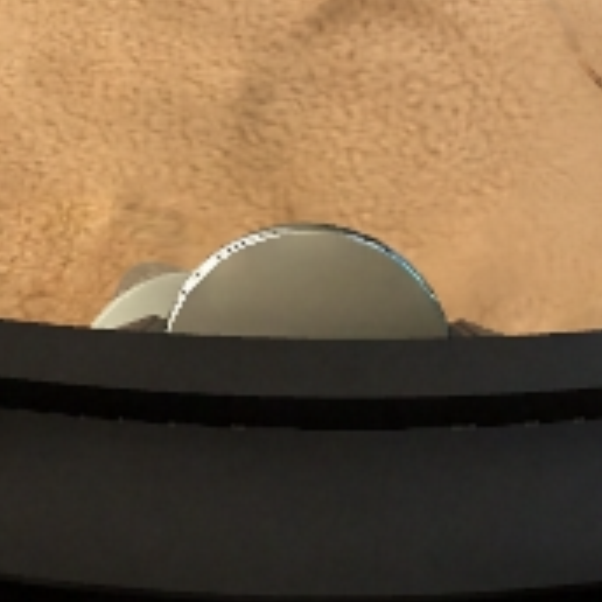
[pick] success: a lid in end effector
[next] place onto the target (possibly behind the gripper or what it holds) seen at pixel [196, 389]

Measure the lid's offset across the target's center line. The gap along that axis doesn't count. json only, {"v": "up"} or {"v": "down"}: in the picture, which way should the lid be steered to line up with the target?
{"v": "down"}

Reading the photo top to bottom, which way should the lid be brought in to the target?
Toward the bottom

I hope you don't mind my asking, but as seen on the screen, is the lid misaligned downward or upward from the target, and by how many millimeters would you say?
Upward, 4.4 mm

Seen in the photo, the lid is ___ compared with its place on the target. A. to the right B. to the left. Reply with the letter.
A
